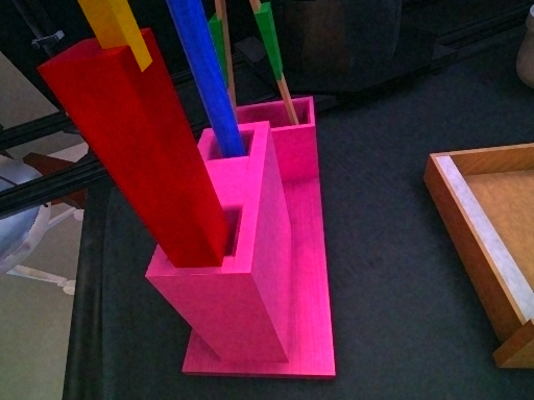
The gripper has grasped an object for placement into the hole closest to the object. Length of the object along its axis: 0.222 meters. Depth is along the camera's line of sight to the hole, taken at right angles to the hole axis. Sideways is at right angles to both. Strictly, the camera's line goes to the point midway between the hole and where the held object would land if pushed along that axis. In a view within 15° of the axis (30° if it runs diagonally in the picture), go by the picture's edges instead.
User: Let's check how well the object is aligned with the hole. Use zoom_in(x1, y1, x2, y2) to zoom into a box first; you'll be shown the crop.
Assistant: zoom_in(100, 140, 350, 390)
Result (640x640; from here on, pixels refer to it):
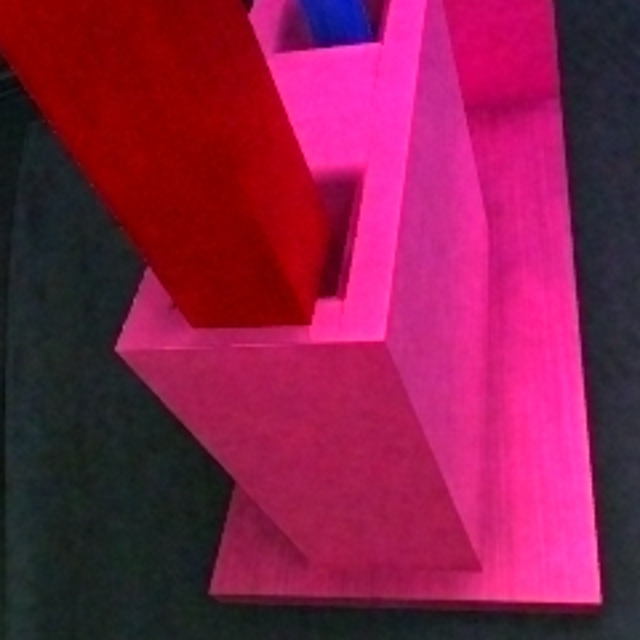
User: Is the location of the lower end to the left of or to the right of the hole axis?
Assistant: left
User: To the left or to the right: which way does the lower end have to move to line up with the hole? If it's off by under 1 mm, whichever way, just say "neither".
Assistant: right
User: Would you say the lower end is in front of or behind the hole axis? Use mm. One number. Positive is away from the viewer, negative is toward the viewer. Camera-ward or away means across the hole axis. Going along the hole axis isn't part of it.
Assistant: -7.2
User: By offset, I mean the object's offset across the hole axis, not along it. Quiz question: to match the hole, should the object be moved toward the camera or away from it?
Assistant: Away from it
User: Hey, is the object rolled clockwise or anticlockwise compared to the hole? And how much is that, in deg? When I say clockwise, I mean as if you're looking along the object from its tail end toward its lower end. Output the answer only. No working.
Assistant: clockwise, 0.1°
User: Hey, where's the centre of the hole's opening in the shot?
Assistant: [274, 231]
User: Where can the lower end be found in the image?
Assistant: [265, 276]
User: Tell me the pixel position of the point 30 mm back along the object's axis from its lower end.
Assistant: [167, 91]
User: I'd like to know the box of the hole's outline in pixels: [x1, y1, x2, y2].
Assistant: [173, 165, 364, 305]
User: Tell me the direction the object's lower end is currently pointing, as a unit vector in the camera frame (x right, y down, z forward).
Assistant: [0.17, 0.71, 0.68]
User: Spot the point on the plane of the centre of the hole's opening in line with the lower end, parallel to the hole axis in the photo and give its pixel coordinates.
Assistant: [268, 281]
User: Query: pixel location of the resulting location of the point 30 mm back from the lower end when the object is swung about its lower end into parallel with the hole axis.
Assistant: [161, 96]
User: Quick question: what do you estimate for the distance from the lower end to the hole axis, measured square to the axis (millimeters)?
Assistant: 8.1 mm
